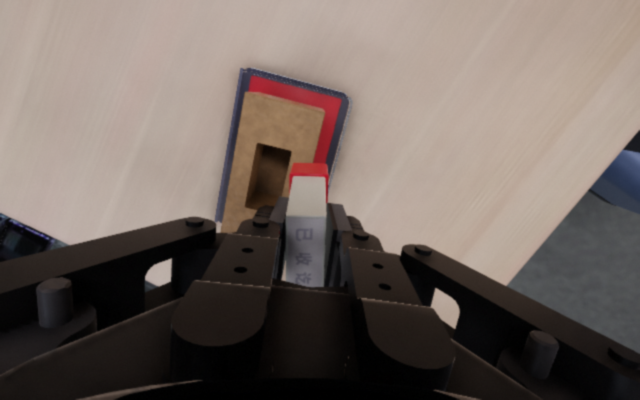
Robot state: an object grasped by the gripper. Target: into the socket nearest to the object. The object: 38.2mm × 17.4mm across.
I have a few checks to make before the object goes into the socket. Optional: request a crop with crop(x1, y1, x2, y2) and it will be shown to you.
crop(140, 80, 370, 310)
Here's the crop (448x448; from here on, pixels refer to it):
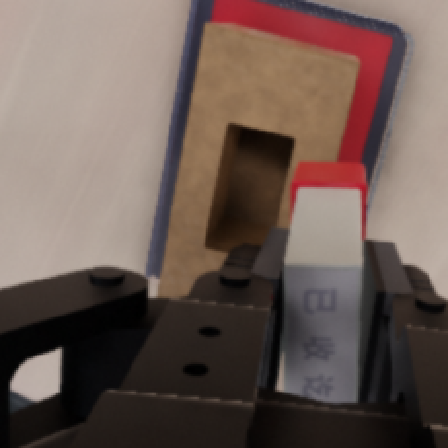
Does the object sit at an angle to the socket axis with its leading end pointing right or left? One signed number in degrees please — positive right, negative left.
0
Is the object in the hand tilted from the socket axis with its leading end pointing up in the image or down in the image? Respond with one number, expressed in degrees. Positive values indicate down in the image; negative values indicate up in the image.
-1
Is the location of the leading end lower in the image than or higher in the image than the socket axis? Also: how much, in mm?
lower, 1.4 mm
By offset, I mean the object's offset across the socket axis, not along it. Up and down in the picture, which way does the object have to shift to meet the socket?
Up
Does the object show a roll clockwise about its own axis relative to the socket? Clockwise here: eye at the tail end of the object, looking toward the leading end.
no
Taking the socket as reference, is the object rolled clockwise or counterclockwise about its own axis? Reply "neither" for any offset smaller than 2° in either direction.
counterclockwise
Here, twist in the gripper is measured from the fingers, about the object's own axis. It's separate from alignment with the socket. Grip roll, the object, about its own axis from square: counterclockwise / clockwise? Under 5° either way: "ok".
counterclockwise
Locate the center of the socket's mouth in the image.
[248, 194]
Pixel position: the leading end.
[329, 231]
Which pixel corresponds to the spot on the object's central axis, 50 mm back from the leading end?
[324, 313]
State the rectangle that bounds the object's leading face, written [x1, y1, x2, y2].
[296, 160, 364, 296]
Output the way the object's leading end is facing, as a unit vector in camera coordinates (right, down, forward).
[-0.01, -0.33, 0.95]
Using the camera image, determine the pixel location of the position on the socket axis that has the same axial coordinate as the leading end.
[231, 226]
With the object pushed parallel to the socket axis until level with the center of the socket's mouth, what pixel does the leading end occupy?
[331, 198]
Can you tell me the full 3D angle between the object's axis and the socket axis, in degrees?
1°
